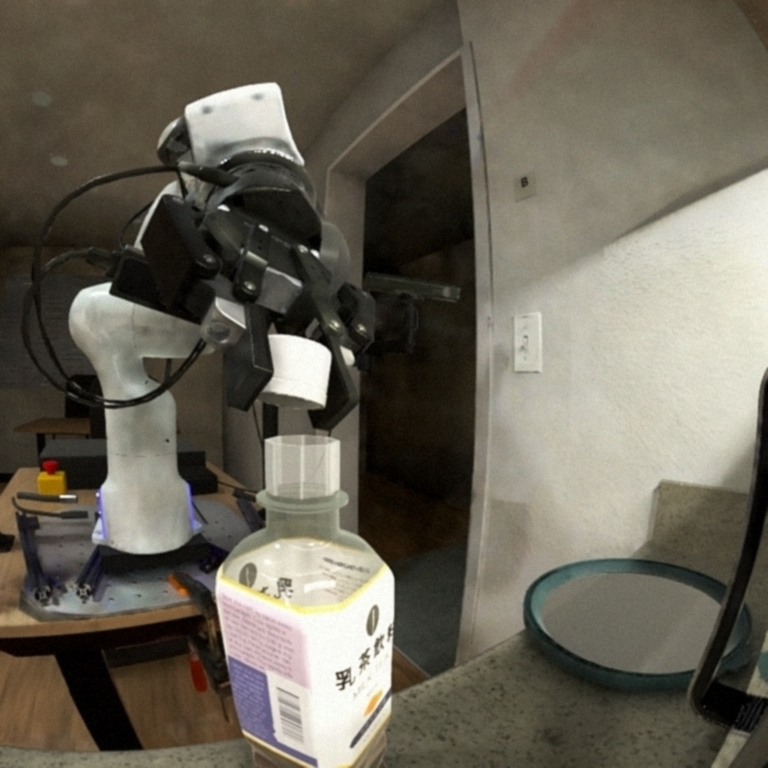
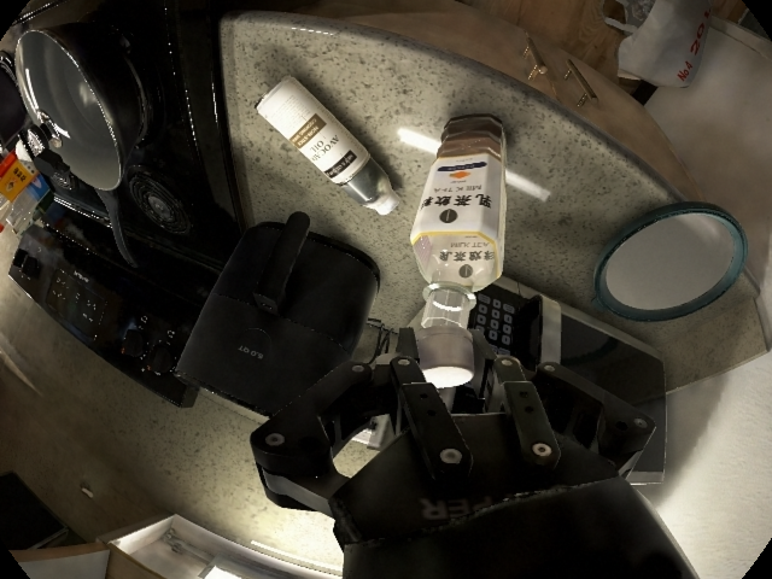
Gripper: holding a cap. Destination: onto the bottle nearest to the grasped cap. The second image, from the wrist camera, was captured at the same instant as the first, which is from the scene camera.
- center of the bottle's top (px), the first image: [302, 440]
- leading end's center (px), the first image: [283, 402]
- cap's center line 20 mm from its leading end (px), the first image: [293, 352]
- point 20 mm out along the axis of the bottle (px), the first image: [303, 383]
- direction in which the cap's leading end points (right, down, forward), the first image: [-0.14, 0.97, -0.21]
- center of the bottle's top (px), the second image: [443, 328]
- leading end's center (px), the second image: [442, 338]
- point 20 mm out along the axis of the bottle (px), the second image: [436, 360]
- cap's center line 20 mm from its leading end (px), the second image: [443, 374]
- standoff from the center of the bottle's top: 1.26 cm
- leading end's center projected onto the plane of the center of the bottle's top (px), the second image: [446, 318]
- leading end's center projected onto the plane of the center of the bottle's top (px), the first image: [282, 435]
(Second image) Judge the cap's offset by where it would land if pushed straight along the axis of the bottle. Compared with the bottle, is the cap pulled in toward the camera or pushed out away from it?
Pulled in
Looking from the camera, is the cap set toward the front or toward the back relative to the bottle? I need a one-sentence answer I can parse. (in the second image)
It is set toward the front.
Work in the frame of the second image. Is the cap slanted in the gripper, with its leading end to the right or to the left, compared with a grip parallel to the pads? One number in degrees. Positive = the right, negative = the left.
0.7
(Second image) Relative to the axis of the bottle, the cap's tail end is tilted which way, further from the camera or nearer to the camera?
nearer
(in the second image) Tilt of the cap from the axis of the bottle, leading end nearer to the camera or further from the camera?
further
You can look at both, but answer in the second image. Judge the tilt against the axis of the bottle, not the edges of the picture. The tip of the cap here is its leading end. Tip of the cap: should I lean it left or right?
Right.
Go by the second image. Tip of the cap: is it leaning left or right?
Left.
